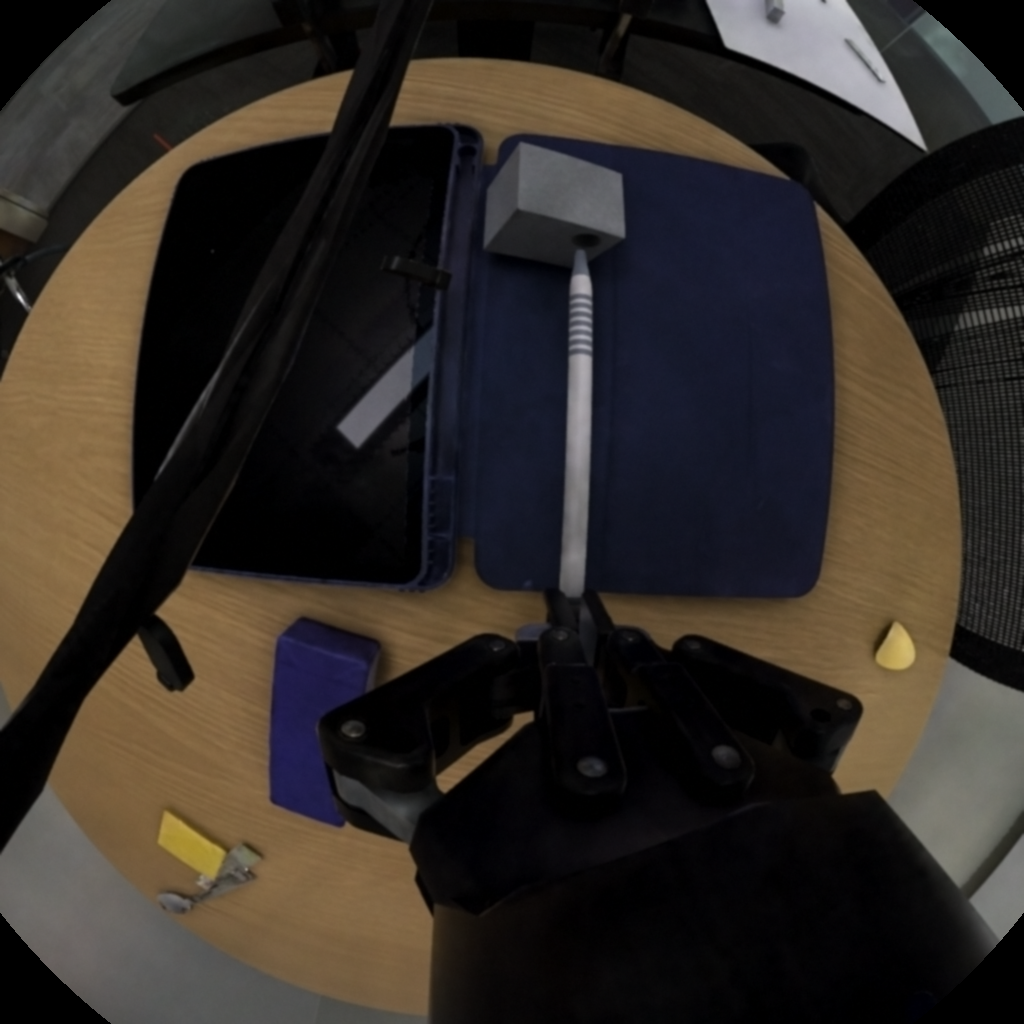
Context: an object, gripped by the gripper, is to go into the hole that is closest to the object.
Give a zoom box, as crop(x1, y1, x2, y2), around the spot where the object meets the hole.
crop(520, 230, 630, 340)
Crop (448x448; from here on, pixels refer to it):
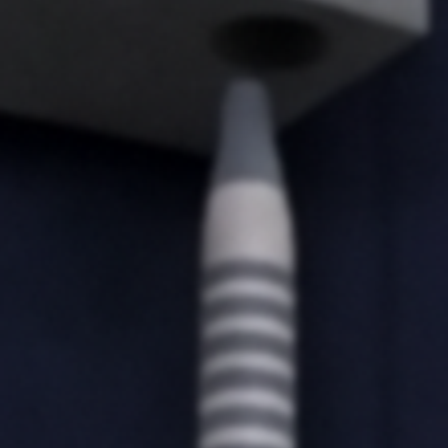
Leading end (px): [246, 85]
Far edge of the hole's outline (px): [270, 71]
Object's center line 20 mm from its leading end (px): [247, 245]
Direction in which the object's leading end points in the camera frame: [0.05, -1.00, 0.02]
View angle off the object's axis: 55°
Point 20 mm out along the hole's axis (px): [271, 207]

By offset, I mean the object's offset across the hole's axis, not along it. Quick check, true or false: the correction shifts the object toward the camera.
False

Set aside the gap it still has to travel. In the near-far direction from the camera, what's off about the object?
It's too near the camera.

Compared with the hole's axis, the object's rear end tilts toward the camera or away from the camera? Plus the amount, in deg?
8° toward

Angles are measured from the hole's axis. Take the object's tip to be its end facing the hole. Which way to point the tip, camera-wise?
Toward the camera.

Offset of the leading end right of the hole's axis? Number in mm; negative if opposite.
-2.6

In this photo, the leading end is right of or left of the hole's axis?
Left
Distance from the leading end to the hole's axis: 5.3 mm
